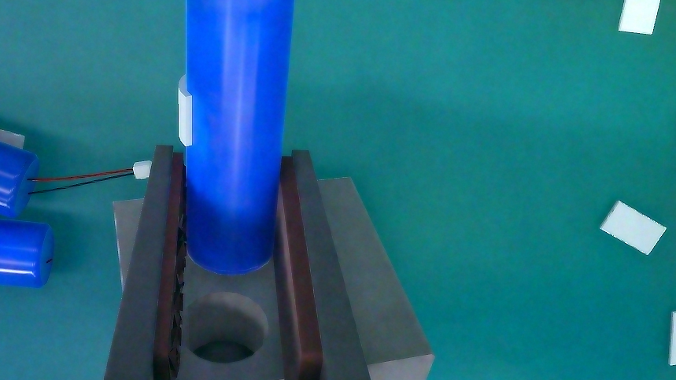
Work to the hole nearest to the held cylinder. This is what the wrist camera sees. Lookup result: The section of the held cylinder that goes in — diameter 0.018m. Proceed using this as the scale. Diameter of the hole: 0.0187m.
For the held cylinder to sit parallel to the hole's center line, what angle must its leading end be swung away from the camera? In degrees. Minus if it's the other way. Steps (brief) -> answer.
Leading end at [230, 251]
50 mm back along its center line: [240, 13]
If it were straight, that would be at [237, 35]
The difference has a component of 25.8 px further from the camera
At about 3.04 px/mm, that's 25.8 / 3.04 = 8.5 mm
Its tail end leans asin(8.5 / 50) = 10° that way, so its leading end points nearer to the camera
Final answer: 10
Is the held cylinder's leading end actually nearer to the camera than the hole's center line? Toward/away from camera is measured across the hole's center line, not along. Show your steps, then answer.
Leading end at [230, 251], hole at [224, 325]
Gap along the axis ≈ 12.9 mm
Pushed straight in, it lands at [228, 291]
Its miss has a component of 34.7 px further from the camera
Scale that way ≈ 3.62 px/mm
Offset = 34.7 / 3.62 = 9.6 mm
Final answer: No
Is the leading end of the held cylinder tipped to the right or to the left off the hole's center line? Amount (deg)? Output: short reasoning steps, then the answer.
Leading end at [230, 251]
50 mm back along its center line: [240, 13]
If it were straight, that would be at [237, 35]
The difference has a component of 2.8 px to the right
At about 6.13 px/mm, that's 2.8 / 6.13 = 0.5 mm
Its tail end leans asin(0.5 / 50) = 1° that way, so its leading end points to the left
Final answer: 1° left
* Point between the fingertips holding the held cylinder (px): [231, 191]
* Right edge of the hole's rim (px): [268, 326]
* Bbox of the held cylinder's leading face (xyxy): [186, 226, 273, 278]
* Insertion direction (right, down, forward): [-0.07, 0.71, 0.70]
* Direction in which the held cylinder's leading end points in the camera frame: [-0.08, 0.82, 0.57]
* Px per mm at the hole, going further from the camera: 3.8
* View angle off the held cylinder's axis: 53°
